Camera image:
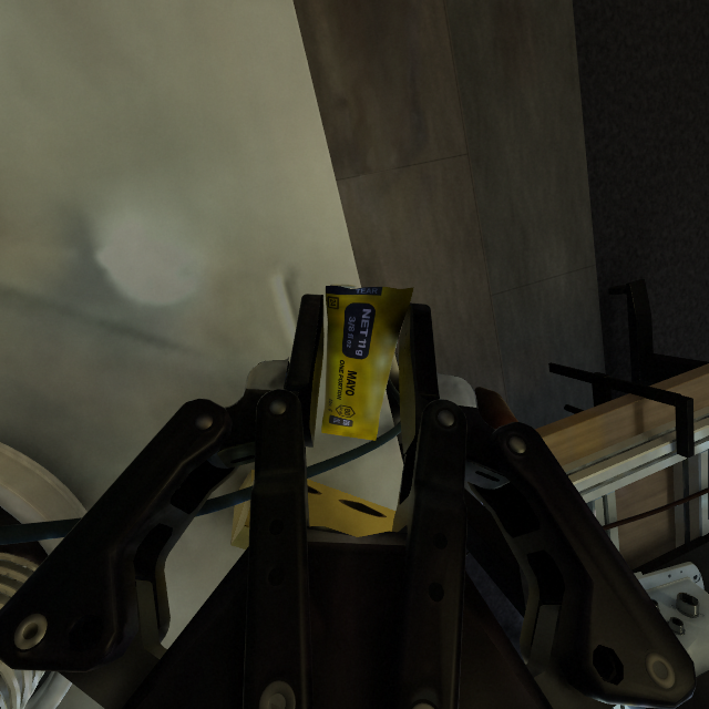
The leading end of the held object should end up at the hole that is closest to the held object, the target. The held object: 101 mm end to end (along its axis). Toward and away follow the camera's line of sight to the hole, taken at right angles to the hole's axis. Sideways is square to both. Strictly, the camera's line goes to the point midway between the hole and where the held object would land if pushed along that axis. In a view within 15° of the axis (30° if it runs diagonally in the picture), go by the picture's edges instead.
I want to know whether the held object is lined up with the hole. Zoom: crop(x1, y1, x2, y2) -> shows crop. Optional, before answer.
crop(160, 270, 490, 600)
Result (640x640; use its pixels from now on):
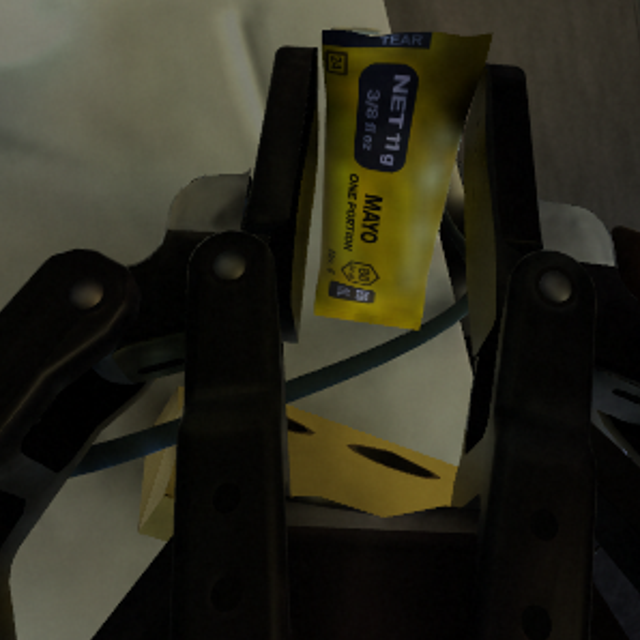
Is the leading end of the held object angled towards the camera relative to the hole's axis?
no
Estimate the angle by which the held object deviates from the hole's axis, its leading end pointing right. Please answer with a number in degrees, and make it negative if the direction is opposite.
+16
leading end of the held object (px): (366, 322)
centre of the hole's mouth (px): (264, 414)
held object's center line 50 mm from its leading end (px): (382, 208)
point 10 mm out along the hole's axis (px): (276, 399)
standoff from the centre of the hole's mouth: 57.4 mm
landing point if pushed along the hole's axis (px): (284, 421)
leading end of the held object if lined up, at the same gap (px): (343, 313)
